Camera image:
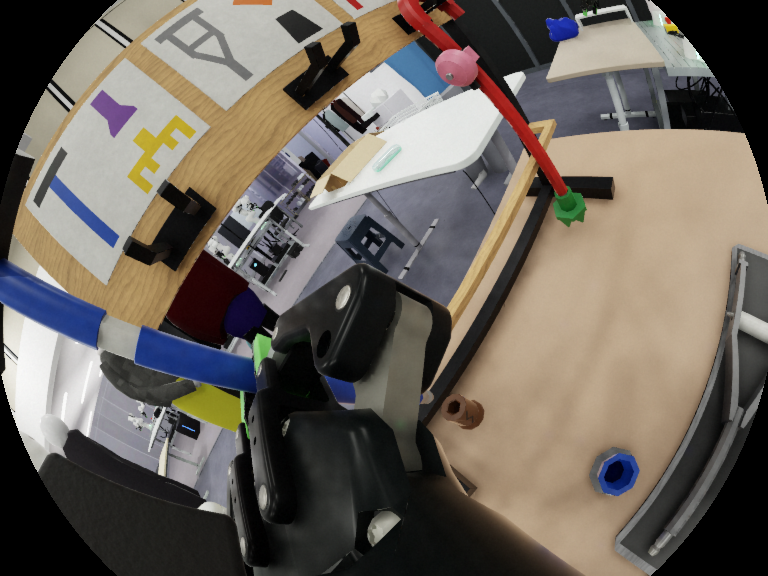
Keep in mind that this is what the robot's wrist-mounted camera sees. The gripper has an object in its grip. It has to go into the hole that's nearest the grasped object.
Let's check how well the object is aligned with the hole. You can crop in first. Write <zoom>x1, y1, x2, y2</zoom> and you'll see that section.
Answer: <zoom>390, 360, 490, 460</zoom>
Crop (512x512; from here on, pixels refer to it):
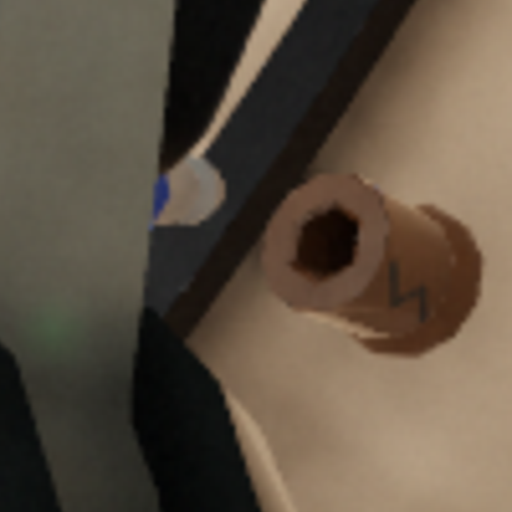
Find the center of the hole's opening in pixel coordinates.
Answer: (321, 240)
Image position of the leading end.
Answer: (204, 190)
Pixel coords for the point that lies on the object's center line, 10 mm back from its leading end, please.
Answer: (174, 189)
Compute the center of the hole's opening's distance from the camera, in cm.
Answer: 27.7 cm
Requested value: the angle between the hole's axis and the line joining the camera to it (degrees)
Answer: 32°
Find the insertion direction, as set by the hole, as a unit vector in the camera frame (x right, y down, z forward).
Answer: [0.65, 0.54, 0.53]
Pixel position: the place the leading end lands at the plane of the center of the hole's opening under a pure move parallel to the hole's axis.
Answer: (303, 236)
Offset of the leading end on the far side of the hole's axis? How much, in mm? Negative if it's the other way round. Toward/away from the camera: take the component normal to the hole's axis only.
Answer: 4.1
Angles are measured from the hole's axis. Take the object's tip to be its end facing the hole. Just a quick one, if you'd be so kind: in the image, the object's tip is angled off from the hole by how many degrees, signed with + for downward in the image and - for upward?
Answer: -12°
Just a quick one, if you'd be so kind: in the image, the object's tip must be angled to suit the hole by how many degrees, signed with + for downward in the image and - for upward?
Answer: +12°
